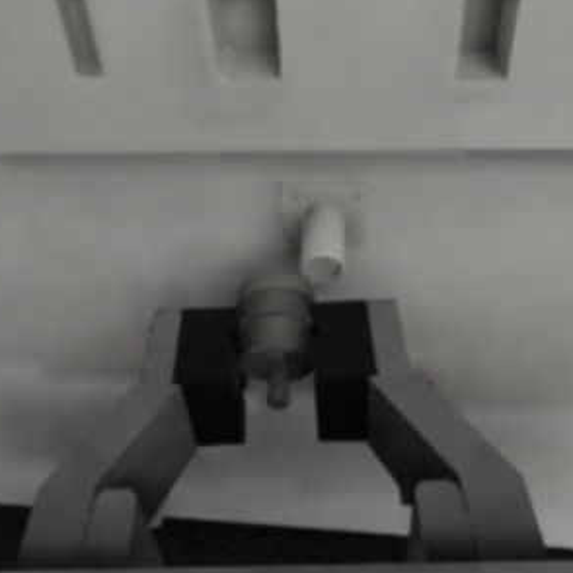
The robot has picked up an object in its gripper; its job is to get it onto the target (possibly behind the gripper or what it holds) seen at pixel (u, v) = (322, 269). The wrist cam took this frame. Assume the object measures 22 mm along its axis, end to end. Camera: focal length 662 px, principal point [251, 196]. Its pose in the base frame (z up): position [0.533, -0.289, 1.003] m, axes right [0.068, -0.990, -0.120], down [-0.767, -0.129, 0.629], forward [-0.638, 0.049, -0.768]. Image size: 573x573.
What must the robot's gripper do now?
Swing the object's back end 7° left and 8° closer to the camera, pivoting on its leading end. Shift the object 8.2 mm right and 3.3 mm closer to the camera. Then slide it straight on.

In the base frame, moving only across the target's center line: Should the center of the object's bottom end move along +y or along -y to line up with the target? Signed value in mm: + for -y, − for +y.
8.0

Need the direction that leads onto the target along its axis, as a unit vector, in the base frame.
[0.00, 0.00, -1.00]

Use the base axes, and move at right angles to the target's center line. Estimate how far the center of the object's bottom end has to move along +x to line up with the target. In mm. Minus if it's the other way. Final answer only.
3.8

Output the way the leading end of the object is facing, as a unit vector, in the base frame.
[0.14, 0.12, -0.98]

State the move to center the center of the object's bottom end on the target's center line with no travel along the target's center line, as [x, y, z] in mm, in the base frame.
[3.8, -8.0, 0.0]

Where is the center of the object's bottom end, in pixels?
[275, 292]

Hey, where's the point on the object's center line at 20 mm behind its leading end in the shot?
[278, 393]

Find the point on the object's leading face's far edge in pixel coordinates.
[274, 313]

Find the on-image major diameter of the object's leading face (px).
78 px

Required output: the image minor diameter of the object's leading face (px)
44 px

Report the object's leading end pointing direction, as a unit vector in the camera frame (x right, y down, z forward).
[0.01, -0.74, 0.67]

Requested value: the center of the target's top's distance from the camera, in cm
12.5 cm

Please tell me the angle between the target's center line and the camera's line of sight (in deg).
45°

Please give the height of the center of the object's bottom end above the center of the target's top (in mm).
3.8 mm

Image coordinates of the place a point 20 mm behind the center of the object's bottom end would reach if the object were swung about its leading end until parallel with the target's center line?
[264, 383]

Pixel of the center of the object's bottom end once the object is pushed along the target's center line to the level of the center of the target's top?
[277, 277]
